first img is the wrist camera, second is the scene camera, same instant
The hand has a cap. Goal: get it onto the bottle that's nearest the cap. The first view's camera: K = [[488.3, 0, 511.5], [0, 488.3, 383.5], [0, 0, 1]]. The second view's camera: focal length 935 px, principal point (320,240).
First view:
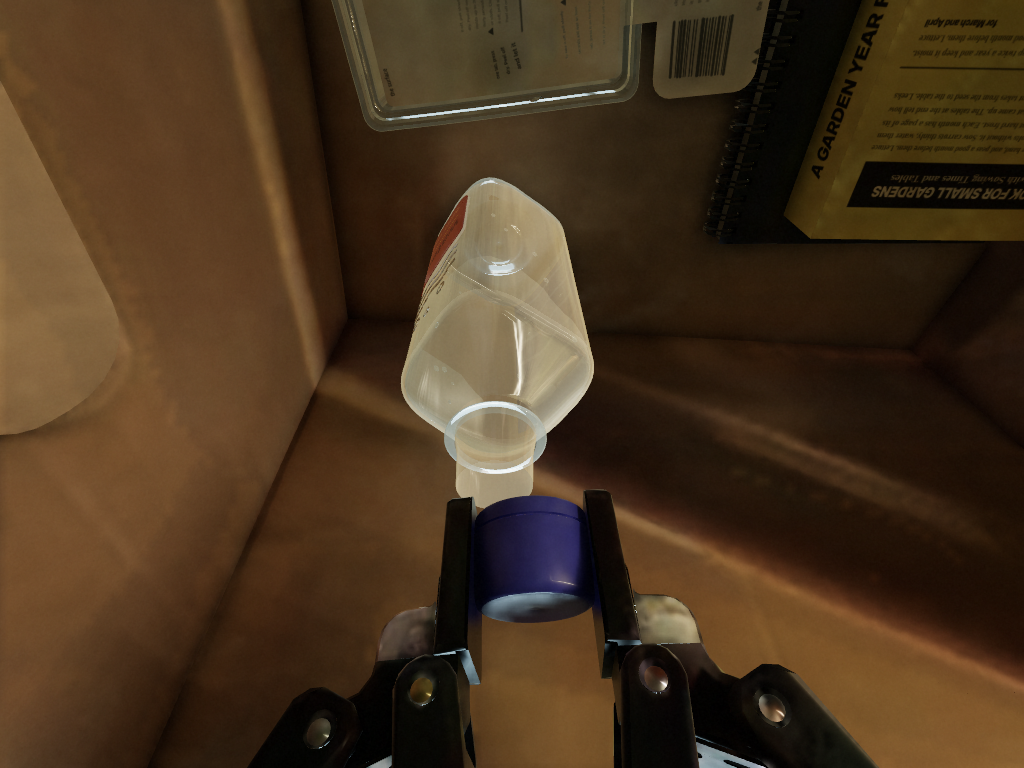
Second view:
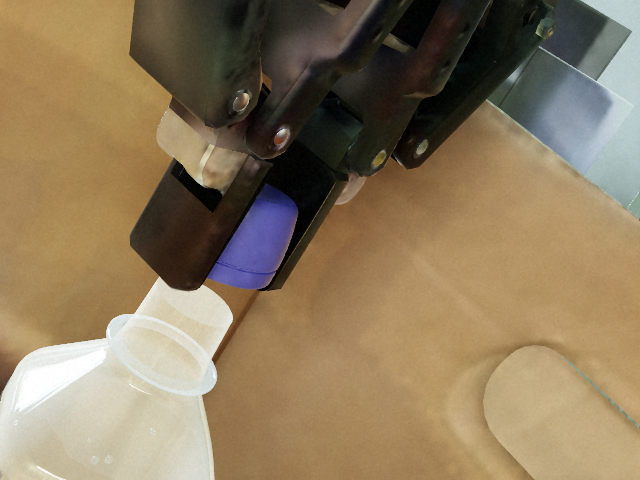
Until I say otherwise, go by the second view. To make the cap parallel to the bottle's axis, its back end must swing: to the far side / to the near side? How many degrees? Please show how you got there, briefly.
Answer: Leading end at (214,263)
10 mm back along its center line: (229,227)
If it were straight, that would be at (234,231)
The difference has a component of 1.3 px to the far side
At about 1.34 px/mm, that's 1.3 / 1.34 = 1.0 mm
Its back end leans asin(1.0 / 10) = 6° that way, so its leading end points to the near side
So: Near side, 6°
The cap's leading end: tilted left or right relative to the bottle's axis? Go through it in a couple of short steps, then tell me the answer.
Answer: Leading end at (214,263)
10 mm back along its center line: (229,227)
If it were straight, that would be at (234,231)
The difference has a component of 6.1 px left
At about 4.05 px/mm, that's 6.1 / 4.05 = 1.5 mm
Its back end leans asin(1.5 / 10) = 9° that way, so its leading end points right
So: Right
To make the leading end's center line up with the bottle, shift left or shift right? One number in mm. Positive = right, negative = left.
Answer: 0.6
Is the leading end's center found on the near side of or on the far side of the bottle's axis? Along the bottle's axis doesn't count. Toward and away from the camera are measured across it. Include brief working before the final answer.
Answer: The second view: leading end at (214,263), bottle at (195,299)
The first view: leading end at (530,519), bottle at (494,486)
Let g be the gap along the axis, d the offset away from the second view's camera, and s the offset to the right in the second view
s ≈ -0.6 mm
In the second view it looks 10.2 mm out along the axis: 0.91 g + 0.41 d = 10.2
In the first view it looks 9.5 mm across the axis (right is positive): -0.76 d - 0.65 s = 9.5
Solving: g = 16.6 mm, d = -12.0 mm
So: Near side
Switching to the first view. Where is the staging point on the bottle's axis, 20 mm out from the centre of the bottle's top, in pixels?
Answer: (493,547)
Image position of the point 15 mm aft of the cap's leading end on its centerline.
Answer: (533,578)
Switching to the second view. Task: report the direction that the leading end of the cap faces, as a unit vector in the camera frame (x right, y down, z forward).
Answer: [-0.39, 0.90, 0.21]
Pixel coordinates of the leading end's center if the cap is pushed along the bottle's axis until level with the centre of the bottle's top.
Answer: (183,315)
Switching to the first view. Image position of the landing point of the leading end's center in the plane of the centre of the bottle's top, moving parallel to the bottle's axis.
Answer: (528,470)
